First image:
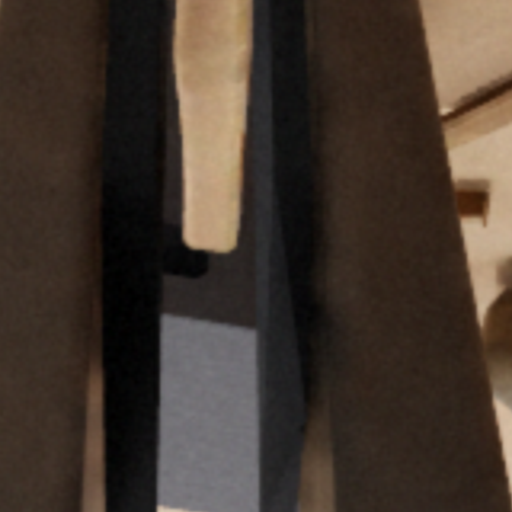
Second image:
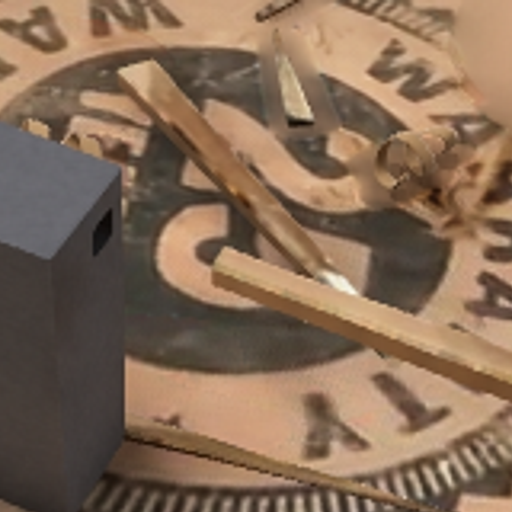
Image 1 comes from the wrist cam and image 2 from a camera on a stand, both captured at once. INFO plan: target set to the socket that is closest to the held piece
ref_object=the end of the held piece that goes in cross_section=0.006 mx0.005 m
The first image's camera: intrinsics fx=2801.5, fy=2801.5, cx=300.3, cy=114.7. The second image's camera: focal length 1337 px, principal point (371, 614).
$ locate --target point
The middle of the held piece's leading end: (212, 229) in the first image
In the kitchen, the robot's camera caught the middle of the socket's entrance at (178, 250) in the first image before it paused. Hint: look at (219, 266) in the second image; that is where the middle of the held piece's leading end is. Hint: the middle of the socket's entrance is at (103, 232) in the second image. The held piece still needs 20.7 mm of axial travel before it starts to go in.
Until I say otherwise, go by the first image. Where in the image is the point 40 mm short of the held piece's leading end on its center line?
(214, 22)
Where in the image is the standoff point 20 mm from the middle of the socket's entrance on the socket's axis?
(175, 161)
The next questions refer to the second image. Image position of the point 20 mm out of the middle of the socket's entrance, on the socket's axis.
(225, 278)
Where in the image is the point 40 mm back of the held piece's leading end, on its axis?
(481, 364)
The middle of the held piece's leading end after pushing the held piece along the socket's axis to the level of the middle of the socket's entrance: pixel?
(86, 216)
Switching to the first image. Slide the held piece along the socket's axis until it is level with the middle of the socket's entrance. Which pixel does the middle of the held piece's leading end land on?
(213, 317)
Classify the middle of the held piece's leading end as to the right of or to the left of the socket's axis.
right
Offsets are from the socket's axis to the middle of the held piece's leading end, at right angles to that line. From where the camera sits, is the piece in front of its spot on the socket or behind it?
in front
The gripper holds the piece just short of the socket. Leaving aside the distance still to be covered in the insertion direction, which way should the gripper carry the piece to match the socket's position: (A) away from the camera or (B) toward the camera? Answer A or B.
A
